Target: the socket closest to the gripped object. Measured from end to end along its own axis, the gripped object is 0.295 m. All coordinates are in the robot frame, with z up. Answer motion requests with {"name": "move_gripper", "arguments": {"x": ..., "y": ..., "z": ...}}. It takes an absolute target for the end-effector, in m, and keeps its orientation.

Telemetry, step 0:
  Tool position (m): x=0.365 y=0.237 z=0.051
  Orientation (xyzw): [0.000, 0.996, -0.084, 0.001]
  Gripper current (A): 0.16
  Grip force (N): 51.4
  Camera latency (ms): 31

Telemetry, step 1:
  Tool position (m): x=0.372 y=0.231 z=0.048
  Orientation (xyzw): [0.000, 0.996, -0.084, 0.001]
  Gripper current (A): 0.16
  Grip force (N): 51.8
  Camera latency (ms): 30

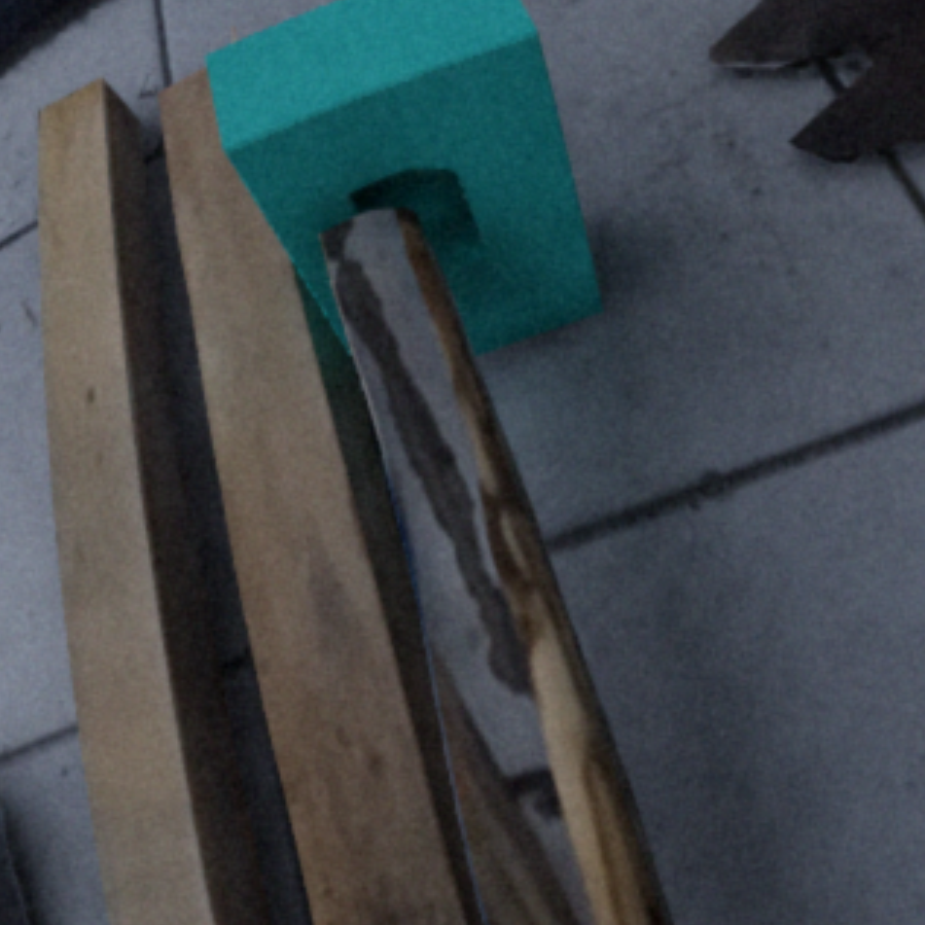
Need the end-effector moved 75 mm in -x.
{"name": "move_gripper", "arguments": {"x": 0.297, "y": 0.231, "z": 0.048}}

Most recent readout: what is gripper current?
0.16 A
